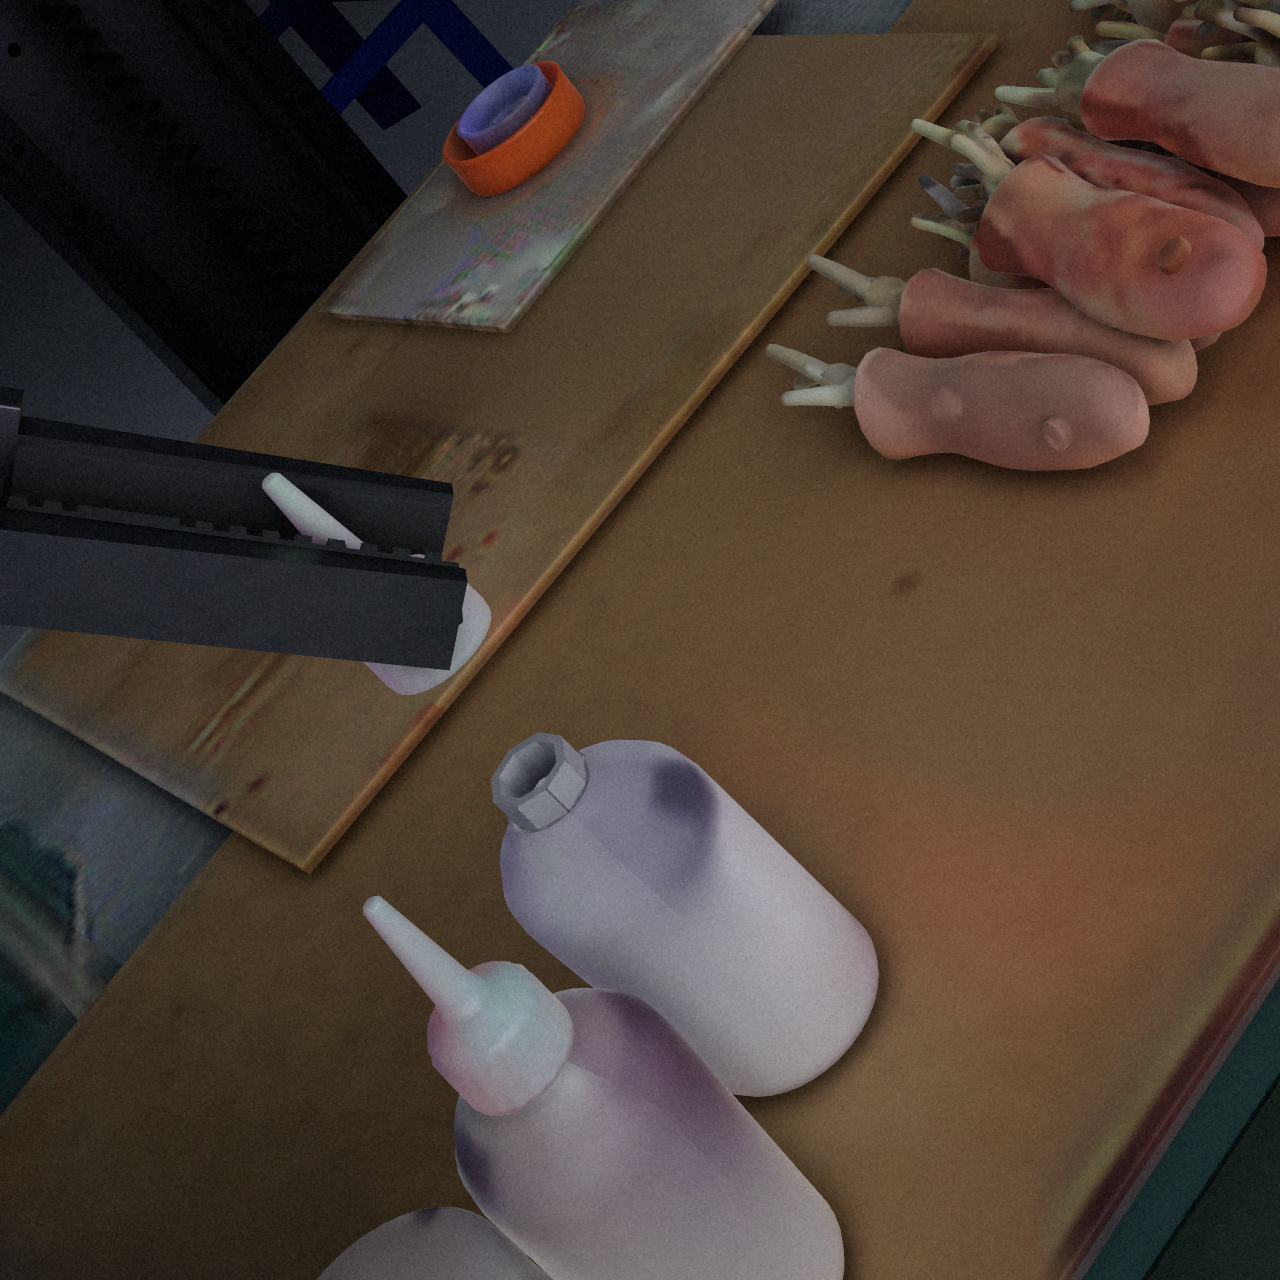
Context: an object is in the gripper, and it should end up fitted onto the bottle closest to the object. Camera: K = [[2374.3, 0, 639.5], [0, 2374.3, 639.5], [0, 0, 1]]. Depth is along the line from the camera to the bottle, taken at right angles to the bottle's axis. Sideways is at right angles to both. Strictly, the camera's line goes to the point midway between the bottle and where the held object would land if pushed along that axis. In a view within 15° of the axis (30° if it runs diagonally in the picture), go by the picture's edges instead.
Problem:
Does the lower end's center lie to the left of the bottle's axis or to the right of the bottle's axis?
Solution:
right

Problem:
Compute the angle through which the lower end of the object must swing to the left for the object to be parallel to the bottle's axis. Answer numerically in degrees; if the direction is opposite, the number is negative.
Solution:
1

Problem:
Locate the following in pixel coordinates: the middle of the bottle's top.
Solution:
(527, 768)

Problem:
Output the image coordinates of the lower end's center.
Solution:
(443, 649)

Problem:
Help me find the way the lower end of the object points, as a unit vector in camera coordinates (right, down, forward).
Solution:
[0.56, 0.61, 0.57]

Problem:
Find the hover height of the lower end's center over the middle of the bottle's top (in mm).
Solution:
22.8 mm

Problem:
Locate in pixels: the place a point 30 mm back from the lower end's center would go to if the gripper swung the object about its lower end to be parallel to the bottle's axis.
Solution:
(297, 498)

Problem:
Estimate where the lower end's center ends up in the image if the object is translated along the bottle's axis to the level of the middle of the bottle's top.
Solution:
(544, 753)
